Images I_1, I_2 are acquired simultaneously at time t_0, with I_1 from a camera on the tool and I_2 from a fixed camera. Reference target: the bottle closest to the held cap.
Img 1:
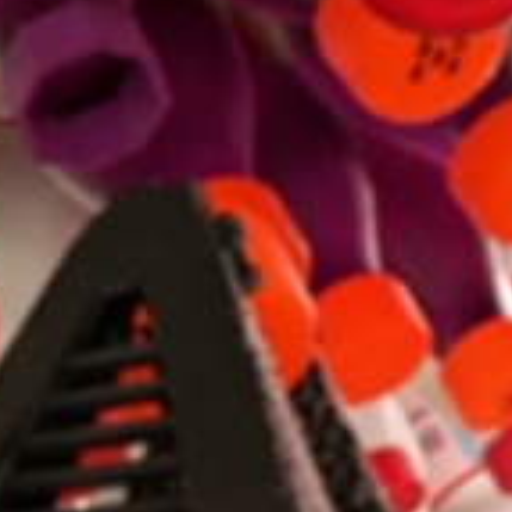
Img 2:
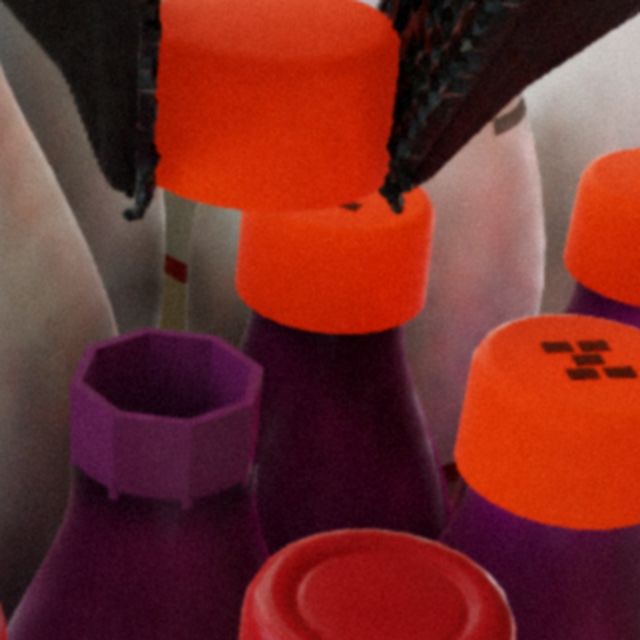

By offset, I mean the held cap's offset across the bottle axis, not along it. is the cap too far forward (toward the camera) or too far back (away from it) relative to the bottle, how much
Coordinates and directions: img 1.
too far back, 10.1 mm
